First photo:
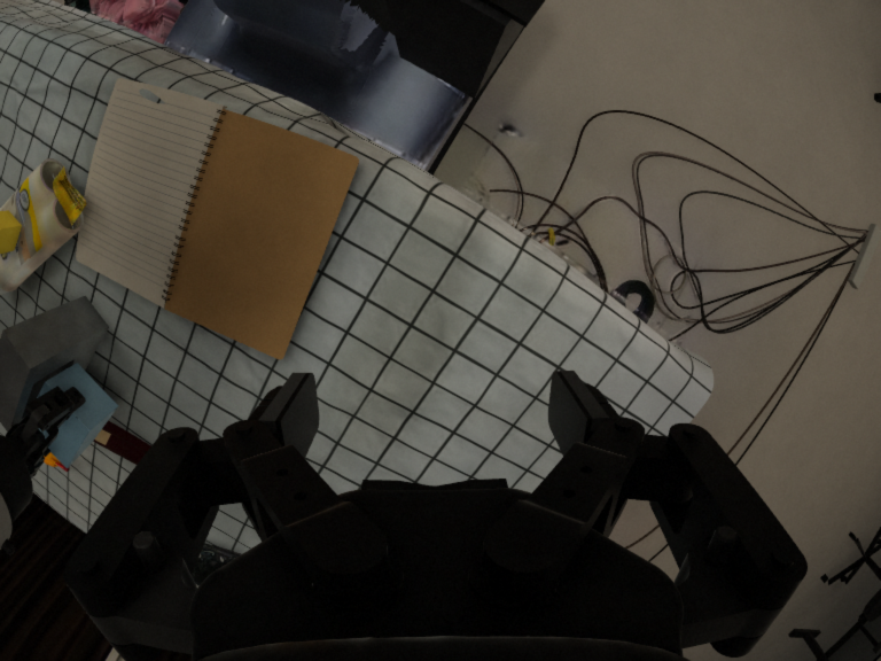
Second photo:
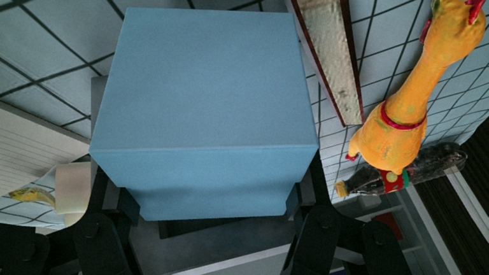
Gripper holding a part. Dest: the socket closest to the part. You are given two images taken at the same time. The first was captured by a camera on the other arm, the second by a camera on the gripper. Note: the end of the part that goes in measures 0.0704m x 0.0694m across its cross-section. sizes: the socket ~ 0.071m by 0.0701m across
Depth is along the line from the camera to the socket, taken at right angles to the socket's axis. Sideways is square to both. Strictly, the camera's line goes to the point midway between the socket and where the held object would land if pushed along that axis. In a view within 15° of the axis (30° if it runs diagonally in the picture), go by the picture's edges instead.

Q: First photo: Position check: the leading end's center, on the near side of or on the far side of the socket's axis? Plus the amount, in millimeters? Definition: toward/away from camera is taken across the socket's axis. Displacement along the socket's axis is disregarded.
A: Far side, 1 mm
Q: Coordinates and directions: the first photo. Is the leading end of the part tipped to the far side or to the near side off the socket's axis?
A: Near side
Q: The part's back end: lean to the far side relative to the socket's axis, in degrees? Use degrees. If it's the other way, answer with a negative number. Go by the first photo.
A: 3
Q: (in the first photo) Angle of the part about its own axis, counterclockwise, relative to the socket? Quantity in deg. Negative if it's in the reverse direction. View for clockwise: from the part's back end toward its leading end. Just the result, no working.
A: -11
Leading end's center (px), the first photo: x=50, y=391
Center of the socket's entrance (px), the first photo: x=47, y=388
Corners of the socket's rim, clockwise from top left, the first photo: x=34, y=382, x=75, y=358, x=58, y=393, x=21, y=419
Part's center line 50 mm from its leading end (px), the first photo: x=79, y=423
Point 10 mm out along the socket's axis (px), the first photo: x=52, y=395
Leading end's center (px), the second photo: x=215, y=159
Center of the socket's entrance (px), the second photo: x=215, y=163
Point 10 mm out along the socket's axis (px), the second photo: x=214, y=156
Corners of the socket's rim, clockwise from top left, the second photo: x=147, y=123, x=258, y=104, x=291, y=208, x=159, y=239
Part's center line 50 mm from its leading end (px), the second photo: x=211, y=103
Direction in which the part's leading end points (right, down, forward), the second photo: [-0.05, 0.54, 0.84]
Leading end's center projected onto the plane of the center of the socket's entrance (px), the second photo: x=216, y=162
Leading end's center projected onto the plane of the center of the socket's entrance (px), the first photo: x=48, y=388
